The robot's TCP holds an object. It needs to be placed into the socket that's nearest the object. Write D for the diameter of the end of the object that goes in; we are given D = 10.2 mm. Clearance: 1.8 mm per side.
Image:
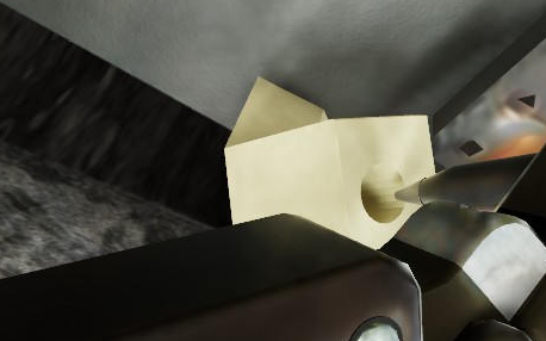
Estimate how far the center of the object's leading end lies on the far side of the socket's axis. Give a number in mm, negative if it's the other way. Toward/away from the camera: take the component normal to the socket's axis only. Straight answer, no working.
+2.1

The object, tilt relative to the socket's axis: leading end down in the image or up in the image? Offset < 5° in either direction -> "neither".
neither

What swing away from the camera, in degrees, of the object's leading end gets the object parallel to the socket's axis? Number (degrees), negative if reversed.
0
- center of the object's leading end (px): [397, 195]
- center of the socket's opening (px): [384, 193]
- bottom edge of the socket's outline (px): [387, 223]
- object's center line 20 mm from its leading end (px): [462, 188]
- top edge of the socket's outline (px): [381, 163]
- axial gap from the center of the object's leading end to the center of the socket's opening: 2.2 mm
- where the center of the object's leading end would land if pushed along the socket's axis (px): [391, 196]
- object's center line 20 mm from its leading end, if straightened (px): [462, 188]
